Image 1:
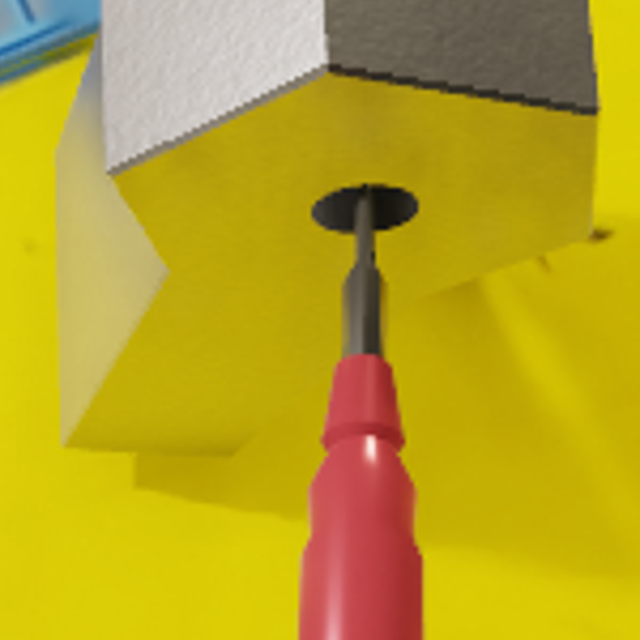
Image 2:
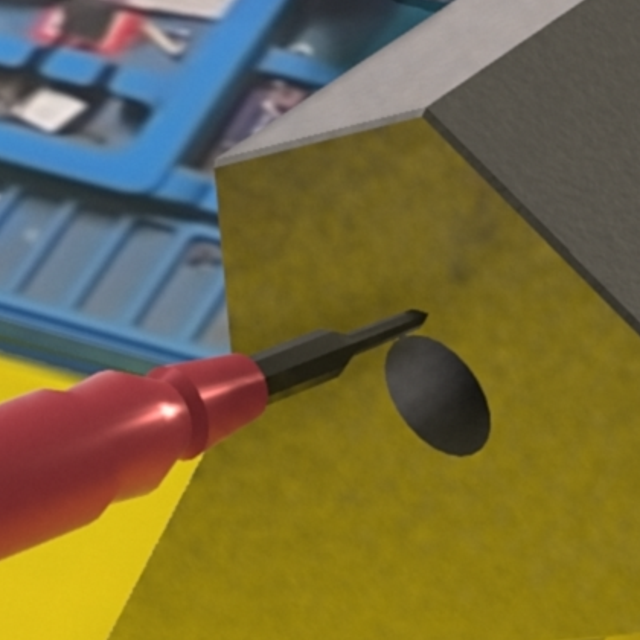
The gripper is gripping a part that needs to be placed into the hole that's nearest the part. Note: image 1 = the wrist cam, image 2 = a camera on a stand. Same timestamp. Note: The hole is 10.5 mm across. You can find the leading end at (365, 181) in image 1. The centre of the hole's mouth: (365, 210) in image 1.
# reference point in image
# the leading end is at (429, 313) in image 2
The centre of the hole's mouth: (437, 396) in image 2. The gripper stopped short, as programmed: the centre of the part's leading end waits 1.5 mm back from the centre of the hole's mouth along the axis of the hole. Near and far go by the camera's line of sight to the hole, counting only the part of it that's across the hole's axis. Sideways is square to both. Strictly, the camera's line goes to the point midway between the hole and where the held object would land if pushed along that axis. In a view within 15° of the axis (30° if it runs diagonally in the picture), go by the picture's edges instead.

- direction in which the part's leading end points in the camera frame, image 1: [0.02, -0.91, 0.41]
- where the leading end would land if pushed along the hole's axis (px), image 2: (442, 304)
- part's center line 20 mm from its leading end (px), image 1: (363, 370)
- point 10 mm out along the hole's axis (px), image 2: (352, 459)

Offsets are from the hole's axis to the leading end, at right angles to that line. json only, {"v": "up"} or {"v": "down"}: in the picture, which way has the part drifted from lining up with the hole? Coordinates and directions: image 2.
{"v": "up"}

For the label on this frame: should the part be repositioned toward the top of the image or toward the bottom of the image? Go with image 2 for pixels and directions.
Bottom

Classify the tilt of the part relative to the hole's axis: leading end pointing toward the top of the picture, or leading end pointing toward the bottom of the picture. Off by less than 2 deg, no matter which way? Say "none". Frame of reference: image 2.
down

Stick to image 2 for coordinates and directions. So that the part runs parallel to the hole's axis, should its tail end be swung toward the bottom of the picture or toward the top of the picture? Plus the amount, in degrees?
10 deg down

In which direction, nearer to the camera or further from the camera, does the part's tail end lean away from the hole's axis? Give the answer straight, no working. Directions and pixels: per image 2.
nearer

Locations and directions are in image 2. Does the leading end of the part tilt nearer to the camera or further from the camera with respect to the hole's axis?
further

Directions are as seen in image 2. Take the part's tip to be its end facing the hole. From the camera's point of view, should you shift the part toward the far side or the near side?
The far side

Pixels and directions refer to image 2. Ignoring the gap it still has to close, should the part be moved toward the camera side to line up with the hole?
No
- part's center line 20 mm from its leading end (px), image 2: (242, 386)
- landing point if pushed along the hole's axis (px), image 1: (364, 165)

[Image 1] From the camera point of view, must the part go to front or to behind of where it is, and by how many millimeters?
To behind, 9.0 mm

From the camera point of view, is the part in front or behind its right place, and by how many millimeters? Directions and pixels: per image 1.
In front, 9.0 mm

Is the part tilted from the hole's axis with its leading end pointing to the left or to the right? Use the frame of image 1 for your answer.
right
